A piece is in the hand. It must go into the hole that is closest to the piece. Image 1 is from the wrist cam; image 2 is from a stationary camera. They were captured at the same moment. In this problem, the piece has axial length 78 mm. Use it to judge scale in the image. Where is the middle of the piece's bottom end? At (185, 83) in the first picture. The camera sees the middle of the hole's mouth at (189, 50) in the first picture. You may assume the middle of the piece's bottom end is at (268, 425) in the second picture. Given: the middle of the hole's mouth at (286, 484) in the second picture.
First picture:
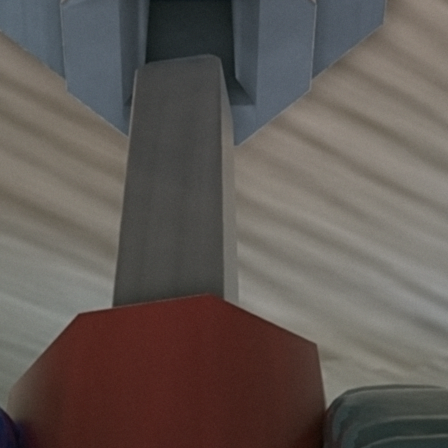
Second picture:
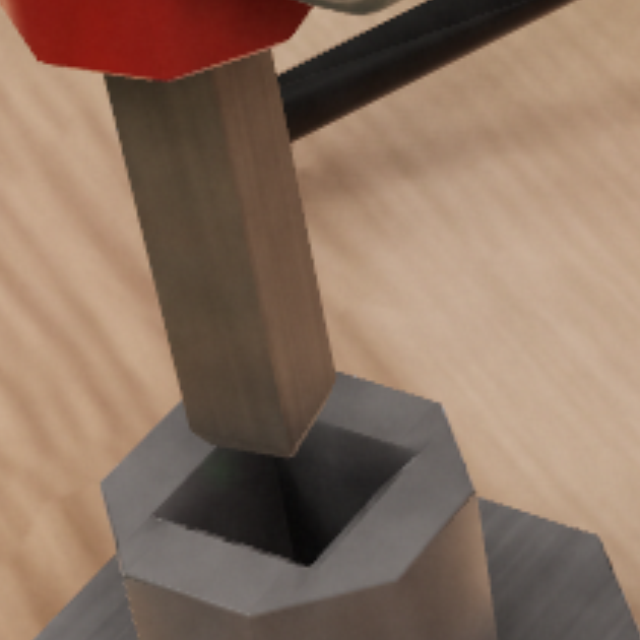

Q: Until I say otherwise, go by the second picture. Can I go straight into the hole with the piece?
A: Not yet. Twist the piece 10° clockwise, as seen from its tail end. Then slide it straight in.
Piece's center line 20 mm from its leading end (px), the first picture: (180, 238)
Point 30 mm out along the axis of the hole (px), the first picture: (187, 280)
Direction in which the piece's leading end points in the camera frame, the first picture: [-0.07, -0.52, 0.85]
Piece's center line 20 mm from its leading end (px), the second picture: (215, 184)
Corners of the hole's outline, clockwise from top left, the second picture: (262, 408), (409, 455), (312, 564), (161, 513)
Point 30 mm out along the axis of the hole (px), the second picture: (214, 119)
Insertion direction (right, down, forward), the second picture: [0.01, 0.73, 0.69]
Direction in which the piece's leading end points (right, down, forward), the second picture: [0.03, 0.72, 0.69]
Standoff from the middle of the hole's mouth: 5.3 mm
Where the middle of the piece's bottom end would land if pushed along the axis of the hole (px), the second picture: (280, 484)
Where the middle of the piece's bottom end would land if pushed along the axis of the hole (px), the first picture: (185, 51)
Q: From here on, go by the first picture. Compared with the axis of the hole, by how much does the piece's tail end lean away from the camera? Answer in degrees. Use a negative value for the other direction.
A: 1
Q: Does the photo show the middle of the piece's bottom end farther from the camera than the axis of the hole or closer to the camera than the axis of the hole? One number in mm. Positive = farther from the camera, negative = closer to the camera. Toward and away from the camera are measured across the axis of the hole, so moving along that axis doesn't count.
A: 0.2
